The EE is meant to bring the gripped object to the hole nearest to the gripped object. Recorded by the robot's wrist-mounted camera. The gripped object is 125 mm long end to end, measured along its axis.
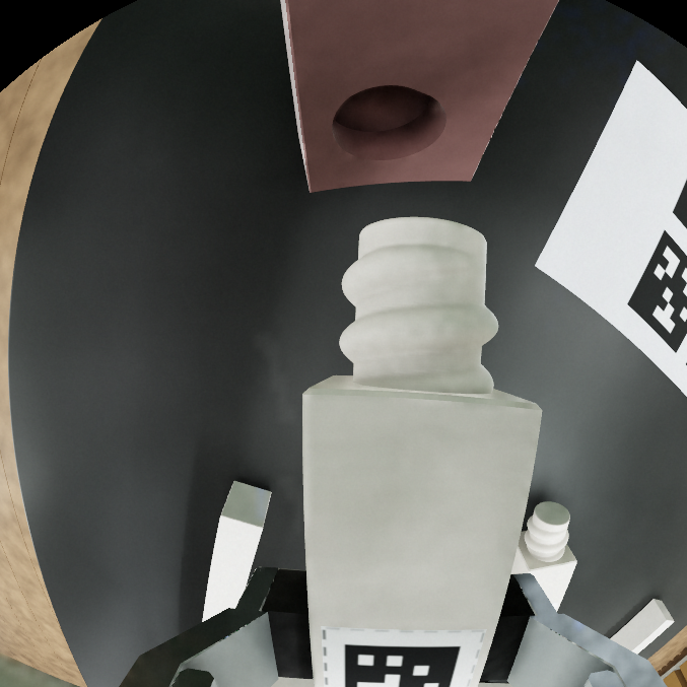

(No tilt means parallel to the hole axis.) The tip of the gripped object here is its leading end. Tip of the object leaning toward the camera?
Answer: Yes
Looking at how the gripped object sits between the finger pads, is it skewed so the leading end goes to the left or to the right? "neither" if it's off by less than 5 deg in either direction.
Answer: neither
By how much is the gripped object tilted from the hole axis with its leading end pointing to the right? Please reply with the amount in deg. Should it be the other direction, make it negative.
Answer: 17.1
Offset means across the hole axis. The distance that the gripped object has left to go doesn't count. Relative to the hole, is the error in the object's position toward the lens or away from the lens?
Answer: Toward the lens
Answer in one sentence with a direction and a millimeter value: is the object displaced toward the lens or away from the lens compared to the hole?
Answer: It is displaced 8.6 mm toward the lens.
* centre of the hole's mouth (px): (391, 124)
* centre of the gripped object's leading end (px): (423, 237)
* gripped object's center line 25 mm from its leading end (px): (415, 384)
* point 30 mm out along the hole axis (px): (424, 216)
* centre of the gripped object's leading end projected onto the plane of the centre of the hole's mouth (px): (374, 100)
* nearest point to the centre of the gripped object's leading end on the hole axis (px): (437, 257)
